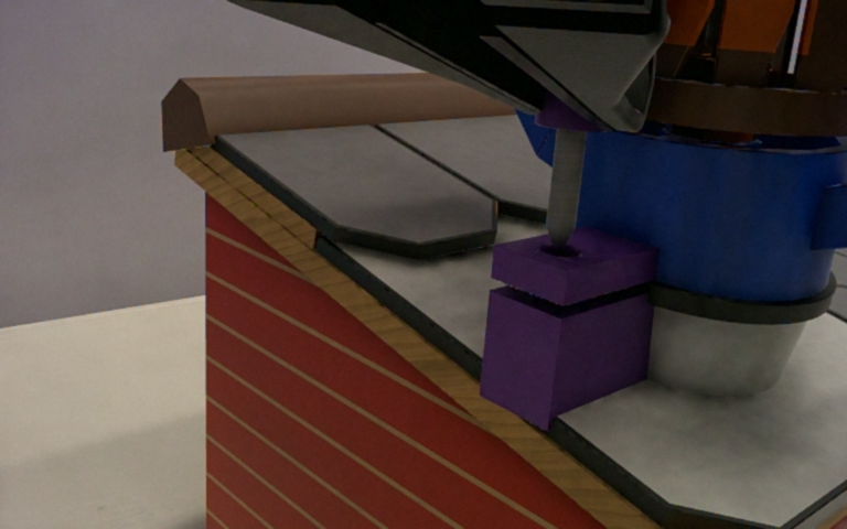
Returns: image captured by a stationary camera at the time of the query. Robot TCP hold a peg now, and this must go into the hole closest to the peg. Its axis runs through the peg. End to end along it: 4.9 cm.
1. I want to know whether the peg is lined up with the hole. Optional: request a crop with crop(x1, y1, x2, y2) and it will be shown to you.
crop(460, 60, 680, 280)
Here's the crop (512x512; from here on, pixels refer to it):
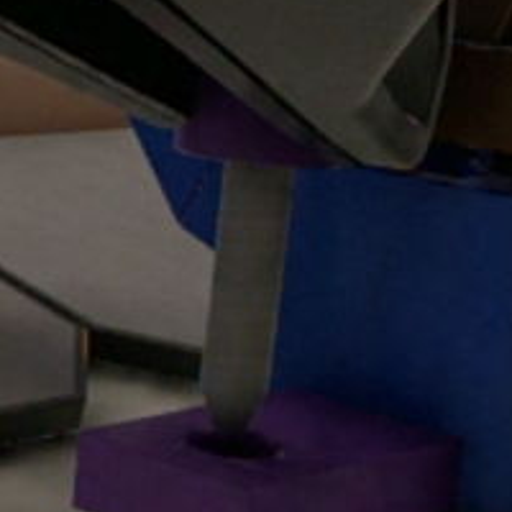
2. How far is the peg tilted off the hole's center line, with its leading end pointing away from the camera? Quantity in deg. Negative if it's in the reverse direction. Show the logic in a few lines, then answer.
Leading end at (228, 430)
20 mm back along its center line: (255, 205)
If it were straight, that would be at (255, 207)
The difference has a component of 2.5 px further from the camera
At about 1.96 px/mm, that's 2.5 / 1.96 = 1.3 mm
Its rear end leans asin(1.3 / 20) = 4° that way, so its leading end points nearer to the camera
Final answer: -4
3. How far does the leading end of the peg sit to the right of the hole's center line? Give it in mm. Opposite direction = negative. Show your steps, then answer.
Leading end at (228, 430), hole at (234, 442)
Gap along the axis ≈ 1.7 mm
Pushed straight in, it lands at (226, 448)
Its miss has a component of 7.0 px to the left
Scale that way ≈ 11.32 px/mm
Offset = 7.0 / 11.32 = 0.6 mm
Final answer: -0.6
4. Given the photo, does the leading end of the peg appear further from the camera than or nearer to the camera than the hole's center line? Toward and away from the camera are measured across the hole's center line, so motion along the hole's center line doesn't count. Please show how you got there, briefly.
Leading end at (228, 430), hole at (234, 442)
Gap along the axis ≈ 1.7 mm
Pushed straight in, it lands at (226, 448)
Its miss has a component of 7.1 px nearer to the camera
Scale that way ≈ 3.09 px/mm
Offset = 7.1 / 3.09 = 2.3 mm
Final answer: Nearer
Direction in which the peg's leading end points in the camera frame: [-0.08, 0.97, 0.24]
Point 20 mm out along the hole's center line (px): (260, 222)
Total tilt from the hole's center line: 4 degrees
